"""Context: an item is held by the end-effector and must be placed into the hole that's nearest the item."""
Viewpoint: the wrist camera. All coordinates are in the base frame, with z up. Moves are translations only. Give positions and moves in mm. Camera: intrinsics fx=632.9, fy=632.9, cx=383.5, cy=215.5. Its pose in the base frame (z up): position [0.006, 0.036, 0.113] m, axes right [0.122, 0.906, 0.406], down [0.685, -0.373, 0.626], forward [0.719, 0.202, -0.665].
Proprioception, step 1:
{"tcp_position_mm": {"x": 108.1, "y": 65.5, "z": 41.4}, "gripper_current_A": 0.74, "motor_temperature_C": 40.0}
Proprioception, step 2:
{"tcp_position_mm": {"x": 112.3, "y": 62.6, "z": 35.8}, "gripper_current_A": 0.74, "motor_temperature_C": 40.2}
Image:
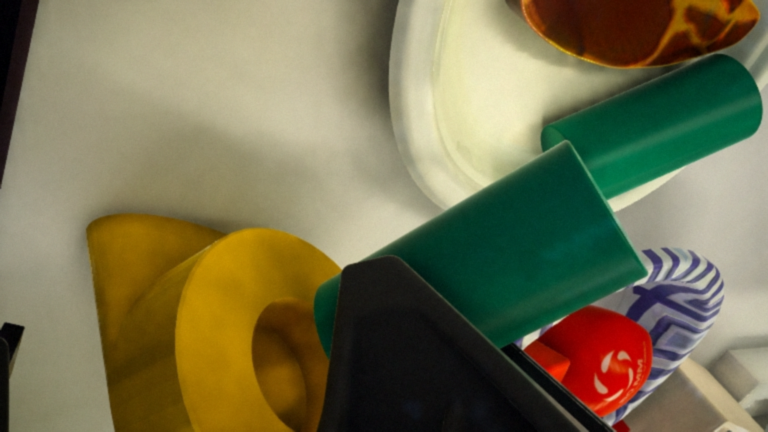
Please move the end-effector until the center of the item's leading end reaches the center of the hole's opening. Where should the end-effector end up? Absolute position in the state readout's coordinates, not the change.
{"x": 118.8, "y": 51.2, "z": 31.6}
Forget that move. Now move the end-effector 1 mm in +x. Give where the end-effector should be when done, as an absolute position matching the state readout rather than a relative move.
{"x": 113.3, "y": 62.6, "z": 35.8}
